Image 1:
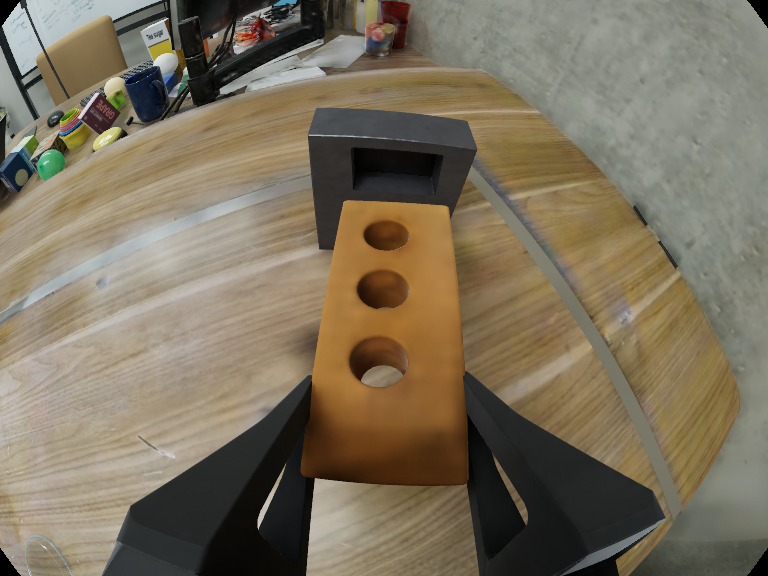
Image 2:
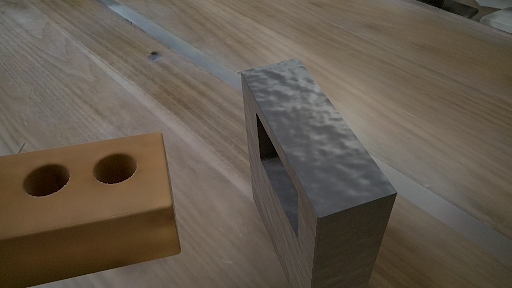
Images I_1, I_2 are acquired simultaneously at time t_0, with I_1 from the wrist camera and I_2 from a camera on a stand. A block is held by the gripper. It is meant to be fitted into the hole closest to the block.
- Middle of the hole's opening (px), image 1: [396, 172]
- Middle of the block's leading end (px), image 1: [396, 223]
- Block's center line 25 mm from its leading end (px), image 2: [115, 199]
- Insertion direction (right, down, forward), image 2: [0.95, -0.27, 0.19]
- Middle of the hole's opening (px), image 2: [276, 173]
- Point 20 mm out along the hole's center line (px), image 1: [397, 194]
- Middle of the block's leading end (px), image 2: [171, 189]
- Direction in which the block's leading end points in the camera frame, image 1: [0.06, -0.82, 0.56]

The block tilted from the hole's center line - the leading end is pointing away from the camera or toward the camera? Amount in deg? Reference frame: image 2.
Away, 1°
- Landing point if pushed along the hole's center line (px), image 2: [274, 159]

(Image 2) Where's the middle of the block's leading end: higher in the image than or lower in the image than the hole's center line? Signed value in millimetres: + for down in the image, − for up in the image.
-7

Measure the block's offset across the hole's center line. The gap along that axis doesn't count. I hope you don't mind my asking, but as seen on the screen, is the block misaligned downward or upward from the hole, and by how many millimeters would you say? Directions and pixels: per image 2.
Upward, 7 mm

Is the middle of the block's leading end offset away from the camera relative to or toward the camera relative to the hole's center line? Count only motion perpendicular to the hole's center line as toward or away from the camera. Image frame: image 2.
Toward

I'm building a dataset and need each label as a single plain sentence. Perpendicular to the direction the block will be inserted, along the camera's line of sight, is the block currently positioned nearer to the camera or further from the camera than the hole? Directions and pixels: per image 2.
It is positioned nearer to the camera.

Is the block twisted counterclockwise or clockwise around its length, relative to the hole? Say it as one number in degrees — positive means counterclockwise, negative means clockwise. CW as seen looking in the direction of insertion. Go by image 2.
5
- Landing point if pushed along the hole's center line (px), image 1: [394, 161]
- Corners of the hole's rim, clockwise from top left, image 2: [255, 111], [299, 196], [298, 240], [259, 157]
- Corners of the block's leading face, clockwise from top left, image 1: [344, 199], [452, 205], [442, 246], [348, 241]

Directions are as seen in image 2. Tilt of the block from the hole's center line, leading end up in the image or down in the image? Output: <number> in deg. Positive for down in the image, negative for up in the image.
6

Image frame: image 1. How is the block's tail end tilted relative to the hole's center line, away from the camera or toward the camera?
Toward

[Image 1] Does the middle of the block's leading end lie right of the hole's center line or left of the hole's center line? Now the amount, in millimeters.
Left, 1 mm

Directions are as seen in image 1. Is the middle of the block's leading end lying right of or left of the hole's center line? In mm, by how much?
Left, 1 mm
